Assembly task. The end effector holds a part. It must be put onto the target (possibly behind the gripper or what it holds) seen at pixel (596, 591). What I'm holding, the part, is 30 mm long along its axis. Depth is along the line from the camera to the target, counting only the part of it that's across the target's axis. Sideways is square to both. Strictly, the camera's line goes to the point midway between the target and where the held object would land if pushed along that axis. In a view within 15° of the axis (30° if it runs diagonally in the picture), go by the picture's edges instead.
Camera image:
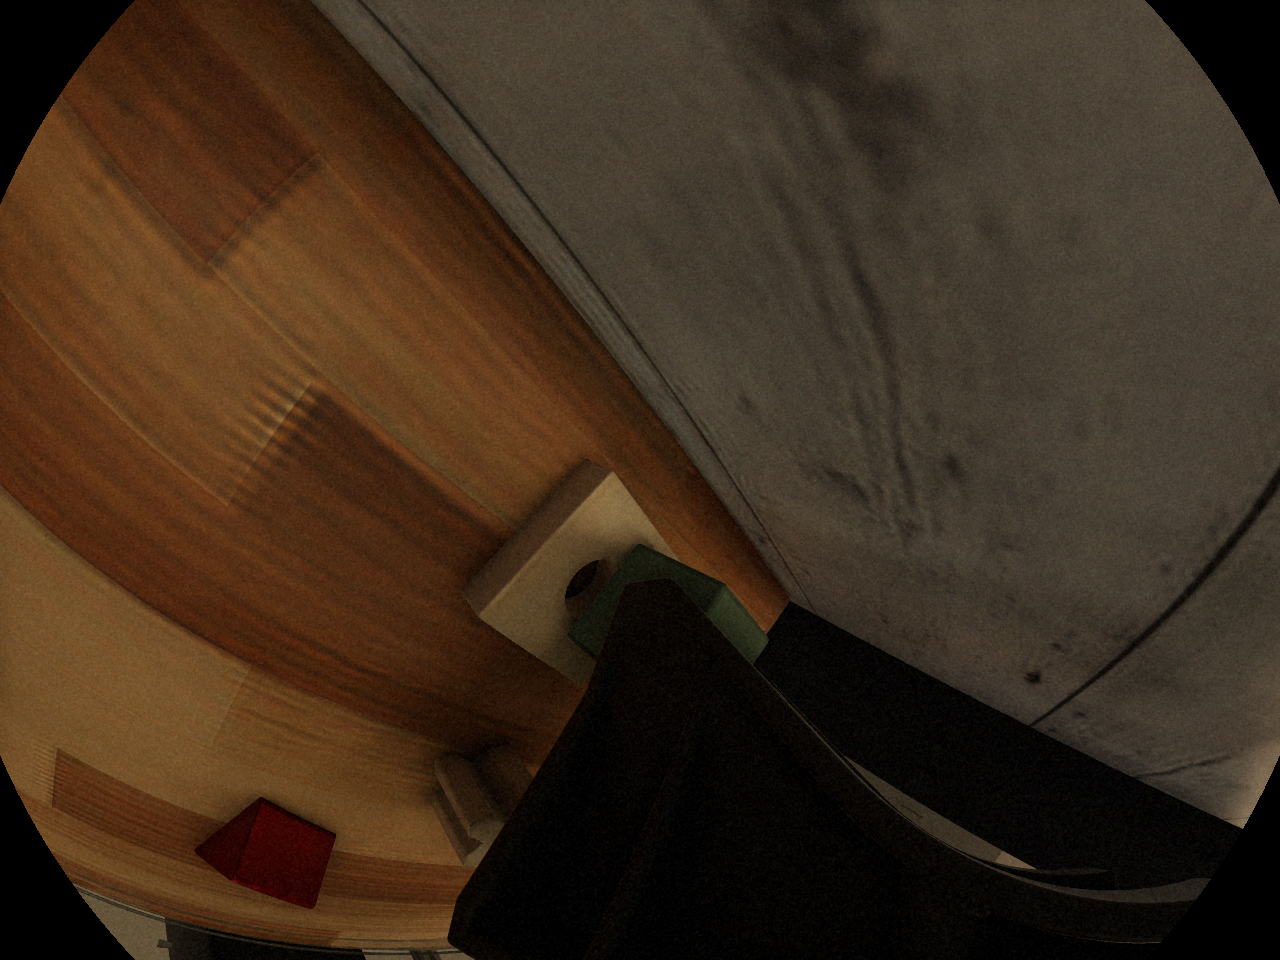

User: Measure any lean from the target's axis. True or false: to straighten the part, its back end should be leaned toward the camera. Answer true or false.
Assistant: false
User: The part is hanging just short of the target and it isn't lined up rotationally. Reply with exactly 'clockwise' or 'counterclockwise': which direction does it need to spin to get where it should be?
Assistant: clockwise
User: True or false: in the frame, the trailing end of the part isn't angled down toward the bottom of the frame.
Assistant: True
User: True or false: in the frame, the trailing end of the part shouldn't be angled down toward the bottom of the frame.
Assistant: False
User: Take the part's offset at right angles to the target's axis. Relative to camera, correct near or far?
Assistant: Near
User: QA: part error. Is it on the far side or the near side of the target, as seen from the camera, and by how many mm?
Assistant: Far side, 13.5 mm
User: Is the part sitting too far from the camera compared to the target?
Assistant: Yes
